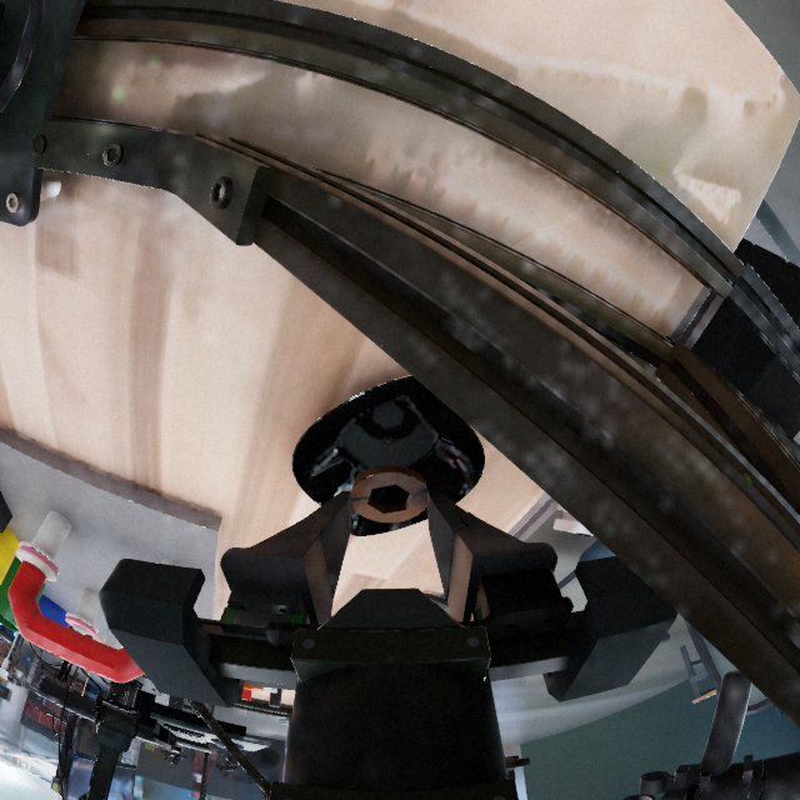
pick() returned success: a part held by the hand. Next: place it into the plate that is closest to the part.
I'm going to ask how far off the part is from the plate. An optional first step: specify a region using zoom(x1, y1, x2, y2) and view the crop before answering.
zoom(270, 290, 570, 590)
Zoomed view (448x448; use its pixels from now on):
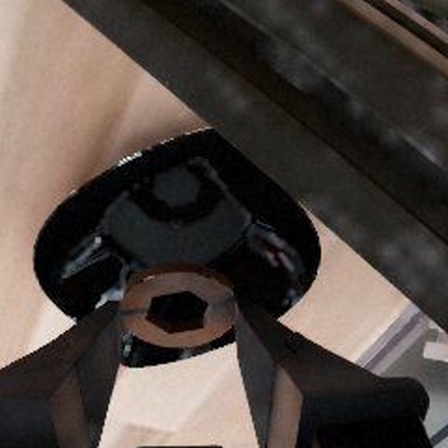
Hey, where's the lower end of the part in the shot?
(178, 301)
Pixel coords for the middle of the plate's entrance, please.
(176, 270)
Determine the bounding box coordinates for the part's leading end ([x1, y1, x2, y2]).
[120, 261, 236, 337]
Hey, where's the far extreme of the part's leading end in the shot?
(178, 337)
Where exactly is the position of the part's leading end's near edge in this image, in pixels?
(178, 261)
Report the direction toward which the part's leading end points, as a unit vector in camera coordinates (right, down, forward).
[-0.03, -0.59, 0.81]
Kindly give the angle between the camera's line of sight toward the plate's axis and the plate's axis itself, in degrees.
45.9°
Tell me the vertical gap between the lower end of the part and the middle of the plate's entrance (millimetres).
6.6 mm
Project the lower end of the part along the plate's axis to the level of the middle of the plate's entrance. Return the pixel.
(178, 286)
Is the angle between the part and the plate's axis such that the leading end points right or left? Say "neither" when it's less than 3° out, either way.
neither
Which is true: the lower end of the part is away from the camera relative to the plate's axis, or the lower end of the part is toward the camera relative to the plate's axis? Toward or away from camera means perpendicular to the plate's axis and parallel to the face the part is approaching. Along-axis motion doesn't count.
Away
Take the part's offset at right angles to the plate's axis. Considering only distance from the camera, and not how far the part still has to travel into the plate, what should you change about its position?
Move it closer to the camera
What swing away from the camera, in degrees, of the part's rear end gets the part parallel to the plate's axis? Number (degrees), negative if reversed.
-0.2
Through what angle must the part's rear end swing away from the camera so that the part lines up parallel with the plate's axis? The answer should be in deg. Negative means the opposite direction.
-0.2
